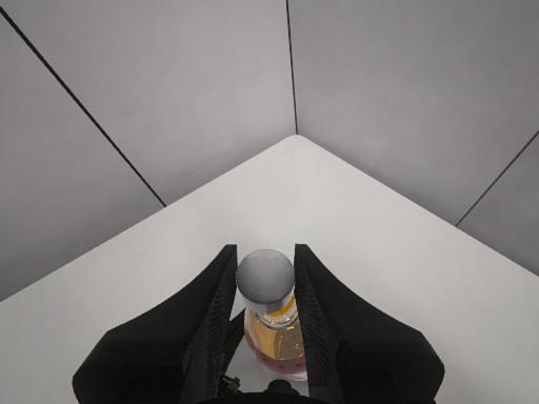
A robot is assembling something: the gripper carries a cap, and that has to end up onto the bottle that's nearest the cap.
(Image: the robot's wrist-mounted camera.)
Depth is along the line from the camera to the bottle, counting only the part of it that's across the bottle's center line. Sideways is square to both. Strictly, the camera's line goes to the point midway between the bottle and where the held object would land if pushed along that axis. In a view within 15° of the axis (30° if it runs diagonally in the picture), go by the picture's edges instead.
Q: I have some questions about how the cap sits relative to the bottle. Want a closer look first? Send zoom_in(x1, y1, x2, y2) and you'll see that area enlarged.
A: zoom_in(200, 250, 310, 360)
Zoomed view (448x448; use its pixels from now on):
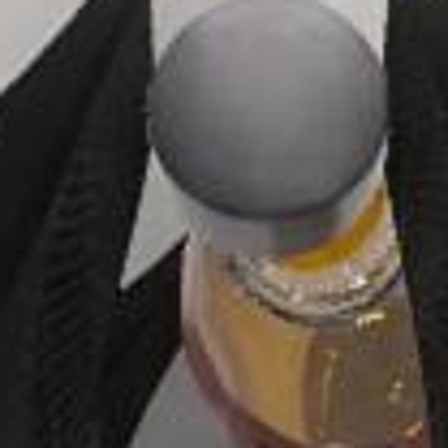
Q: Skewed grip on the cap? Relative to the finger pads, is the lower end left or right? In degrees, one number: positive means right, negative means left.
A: 2
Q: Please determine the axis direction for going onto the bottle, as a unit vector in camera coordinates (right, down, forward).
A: [0.16, 0.63, 0.76]
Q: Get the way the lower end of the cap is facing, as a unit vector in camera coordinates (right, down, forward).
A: [0.01, 0.73, 0.69]
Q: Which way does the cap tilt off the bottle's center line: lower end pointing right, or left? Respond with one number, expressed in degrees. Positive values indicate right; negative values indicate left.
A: -10
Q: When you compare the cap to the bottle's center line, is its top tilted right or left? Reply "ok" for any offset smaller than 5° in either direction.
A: Right
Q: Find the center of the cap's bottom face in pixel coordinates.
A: [270, 140]
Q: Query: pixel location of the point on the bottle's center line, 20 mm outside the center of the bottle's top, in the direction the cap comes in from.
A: [281, 122]
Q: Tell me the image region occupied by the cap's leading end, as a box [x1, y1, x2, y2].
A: [156, 40, 385, 260]
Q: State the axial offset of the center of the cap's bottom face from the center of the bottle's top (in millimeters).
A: 5.7
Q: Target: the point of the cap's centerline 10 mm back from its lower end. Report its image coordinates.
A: [268, 102]
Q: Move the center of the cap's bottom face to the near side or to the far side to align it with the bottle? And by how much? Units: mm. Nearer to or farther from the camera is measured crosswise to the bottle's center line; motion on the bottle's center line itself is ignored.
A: 4.4 mm to the near side
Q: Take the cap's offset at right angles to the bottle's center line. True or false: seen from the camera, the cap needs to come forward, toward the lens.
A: True
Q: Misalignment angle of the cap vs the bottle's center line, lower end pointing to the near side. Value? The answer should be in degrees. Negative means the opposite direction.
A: 3
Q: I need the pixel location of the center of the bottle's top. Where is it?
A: [305, 177]
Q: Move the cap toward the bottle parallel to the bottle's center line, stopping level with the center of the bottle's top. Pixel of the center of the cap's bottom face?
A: [277, 155]
